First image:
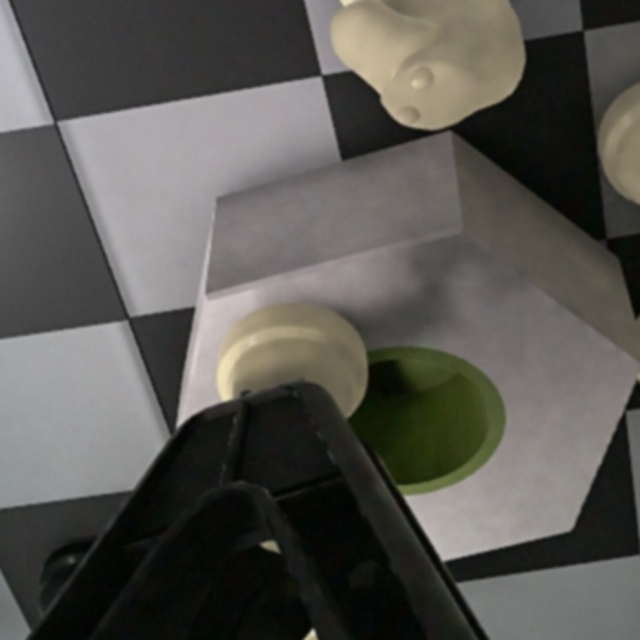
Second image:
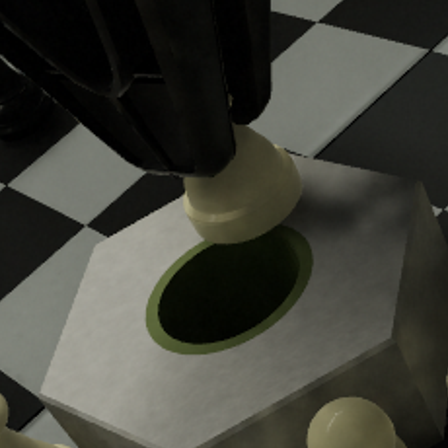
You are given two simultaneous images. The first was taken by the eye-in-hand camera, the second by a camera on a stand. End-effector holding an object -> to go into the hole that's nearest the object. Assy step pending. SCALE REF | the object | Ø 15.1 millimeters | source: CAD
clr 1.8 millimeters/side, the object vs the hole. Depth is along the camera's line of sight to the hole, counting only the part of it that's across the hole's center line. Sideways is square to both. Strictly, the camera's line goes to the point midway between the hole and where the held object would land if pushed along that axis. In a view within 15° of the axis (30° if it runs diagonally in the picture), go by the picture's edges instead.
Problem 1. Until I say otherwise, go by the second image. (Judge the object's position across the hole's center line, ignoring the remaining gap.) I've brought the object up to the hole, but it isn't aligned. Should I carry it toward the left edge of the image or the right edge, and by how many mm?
The left edge, 7 mm
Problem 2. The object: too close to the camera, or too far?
Too far
